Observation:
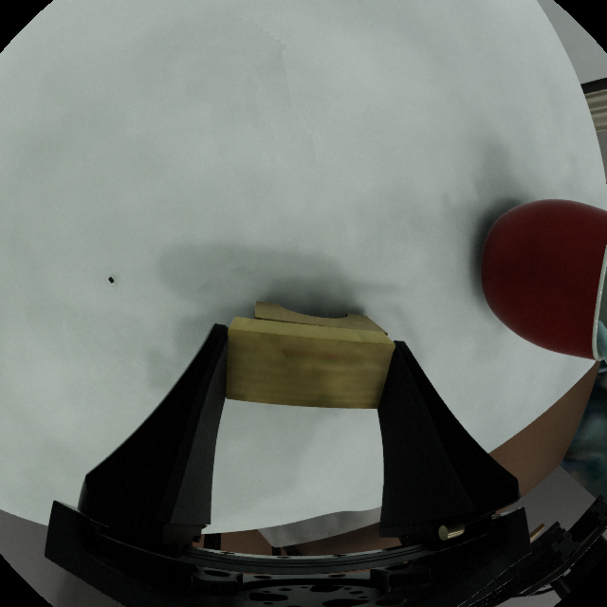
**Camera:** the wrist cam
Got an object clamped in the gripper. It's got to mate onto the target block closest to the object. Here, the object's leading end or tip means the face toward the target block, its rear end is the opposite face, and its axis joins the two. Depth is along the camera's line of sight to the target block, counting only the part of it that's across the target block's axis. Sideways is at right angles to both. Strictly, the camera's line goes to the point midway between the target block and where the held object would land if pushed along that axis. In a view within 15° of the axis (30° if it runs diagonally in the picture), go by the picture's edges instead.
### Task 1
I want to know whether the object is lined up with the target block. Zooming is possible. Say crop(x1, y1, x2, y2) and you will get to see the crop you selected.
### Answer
crop(180, 210, 490, 520)
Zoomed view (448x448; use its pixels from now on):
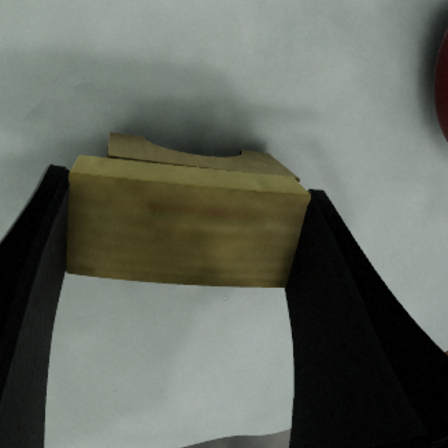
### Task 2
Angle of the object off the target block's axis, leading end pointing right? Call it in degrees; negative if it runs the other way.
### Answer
+3
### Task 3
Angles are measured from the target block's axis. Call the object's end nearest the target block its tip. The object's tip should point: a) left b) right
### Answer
a
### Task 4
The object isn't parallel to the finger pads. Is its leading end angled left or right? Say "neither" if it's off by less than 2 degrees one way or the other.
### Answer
neither
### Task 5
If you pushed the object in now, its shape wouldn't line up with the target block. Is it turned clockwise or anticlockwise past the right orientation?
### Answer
It's turned anticlockwise past it.
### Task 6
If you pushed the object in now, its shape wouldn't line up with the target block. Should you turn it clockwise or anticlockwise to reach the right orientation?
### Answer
Turn it clockwise.
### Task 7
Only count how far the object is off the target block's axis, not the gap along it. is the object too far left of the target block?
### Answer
yes
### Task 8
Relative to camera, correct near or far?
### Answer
Far
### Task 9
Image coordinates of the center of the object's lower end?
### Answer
(182, 214)
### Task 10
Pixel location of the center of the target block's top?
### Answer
(201, 213)
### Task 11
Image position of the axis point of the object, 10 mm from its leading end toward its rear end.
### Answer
(186, 230)
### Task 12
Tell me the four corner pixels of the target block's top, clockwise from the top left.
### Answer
(106, 154), (302, 177), (278, 259), (95, 246)
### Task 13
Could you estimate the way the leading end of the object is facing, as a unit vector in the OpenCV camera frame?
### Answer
[-0.08, -0.24, 0.97]
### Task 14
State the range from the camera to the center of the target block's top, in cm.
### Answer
11.8 cm
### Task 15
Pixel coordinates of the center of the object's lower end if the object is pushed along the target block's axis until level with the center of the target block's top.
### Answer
(180, 206)
